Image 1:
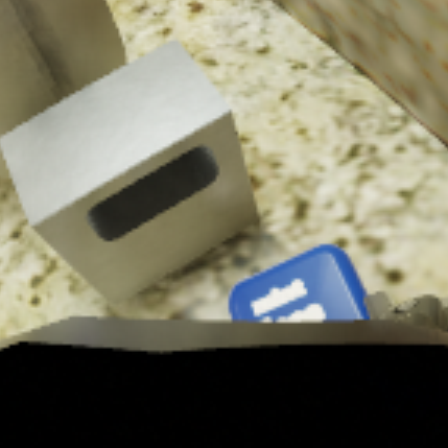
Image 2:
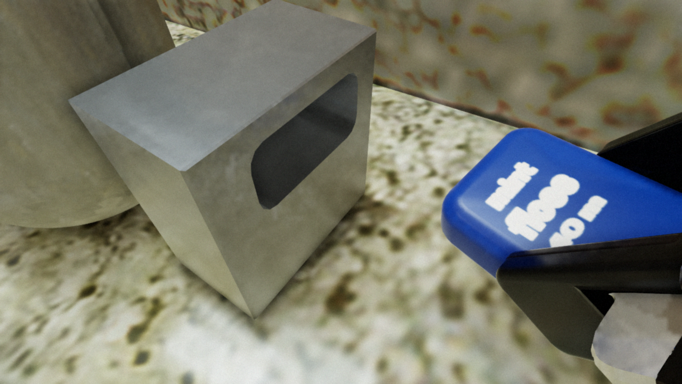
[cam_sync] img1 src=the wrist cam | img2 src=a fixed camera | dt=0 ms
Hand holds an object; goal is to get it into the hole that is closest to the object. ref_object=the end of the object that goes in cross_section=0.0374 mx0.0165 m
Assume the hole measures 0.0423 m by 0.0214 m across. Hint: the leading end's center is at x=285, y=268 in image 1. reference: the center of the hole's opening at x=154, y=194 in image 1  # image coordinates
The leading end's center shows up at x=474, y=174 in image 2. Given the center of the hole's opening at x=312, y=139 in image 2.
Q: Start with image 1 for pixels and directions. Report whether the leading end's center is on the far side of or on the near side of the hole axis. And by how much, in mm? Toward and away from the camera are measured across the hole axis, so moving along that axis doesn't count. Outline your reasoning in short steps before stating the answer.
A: Image 1: leading end at x=285, y=268, hole at x=154, y=194
Image 2: leading end at x=474, y=174, hole at x=312, y=139
Let g be the gap along the axis, d the offset away from image 1's camera, and s the offset to the right in image 1
s ≈ 19.9 mm
In image 1 it looks 36.2 mm out along the axis: 0.83 g + 0.56 d - 0.04 s = 36.2
In image 2 it looks -10.0 mm across the axis (down is positive): 0.6 d - 0.8 s = -10.0
Solving: g = 37.9 mm, d = 9.9 mm
Answer: 9.9 mm to the far side
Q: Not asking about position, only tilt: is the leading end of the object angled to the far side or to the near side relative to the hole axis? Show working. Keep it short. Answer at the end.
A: If it were straight, the object would be seen about 69° from end-on
It's seen about 65° from end-on
Its tail end leans 69 - 65 = 4° to the near side, so its leading end points to the far side
Answer: Far side
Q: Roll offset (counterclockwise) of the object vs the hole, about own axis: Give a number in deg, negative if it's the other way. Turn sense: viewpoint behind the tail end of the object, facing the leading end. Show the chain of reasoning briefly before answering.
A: Across its leading end, its midline runs from x=236, y=290 to x=334, y=245
Matched to the hole, that would run from x=232, y=286 to x=336, y=250
So it's rolled about 13° counterclockwise
Answer: 13
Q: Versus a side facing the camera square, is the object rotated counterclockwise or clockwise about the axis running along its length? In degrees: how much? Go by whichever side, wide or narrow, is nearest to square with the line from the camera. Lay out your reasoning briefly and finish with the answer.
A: Across its leading end, its midline runs from x=236, y=290 to x=334, y=245
Square to the camera, that would run from x=233, y=287 to x=336, y=249
So it's rolled about 10° counterclockwise
Answer: 10° counterclockwise
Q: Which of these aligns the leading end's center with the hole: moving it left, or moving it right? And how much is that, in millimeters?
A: 19.9 mm left
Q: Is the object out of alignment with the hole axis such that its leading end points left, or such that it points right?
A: Right
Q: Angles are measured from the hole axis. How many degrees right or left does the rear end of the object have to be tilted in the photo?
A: 14° right.
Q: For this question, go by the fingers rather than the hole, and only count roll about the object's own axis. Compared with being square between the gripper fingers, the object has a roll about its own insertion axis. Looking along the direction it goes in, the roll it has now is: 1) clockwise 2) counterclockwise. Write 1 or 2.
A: 2
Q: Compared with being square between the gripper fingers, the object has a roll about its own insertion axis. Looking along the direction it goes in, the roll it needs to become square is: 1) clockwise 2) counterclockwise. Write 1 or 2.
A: 1
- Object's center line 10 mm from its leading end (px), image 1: x=296, y=299
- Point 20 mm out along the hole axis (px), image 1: x=185, y=245
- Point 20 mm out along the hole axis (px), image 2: x=379, y=170
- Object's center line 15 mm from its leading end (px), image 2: x=527, y=205
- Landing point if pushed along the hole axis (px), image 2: x=355, y=123
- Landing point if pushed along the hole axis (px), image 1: x=219, y=174
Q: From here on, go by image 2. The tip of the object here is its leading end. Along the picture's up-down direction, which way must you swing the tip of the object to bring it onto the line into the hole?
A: Downward
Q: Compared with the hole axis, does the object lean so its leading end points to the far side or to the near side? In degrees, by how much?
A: 11° to the far side
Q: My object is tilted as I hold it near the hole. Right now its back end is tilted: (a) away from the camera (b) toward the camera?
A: b
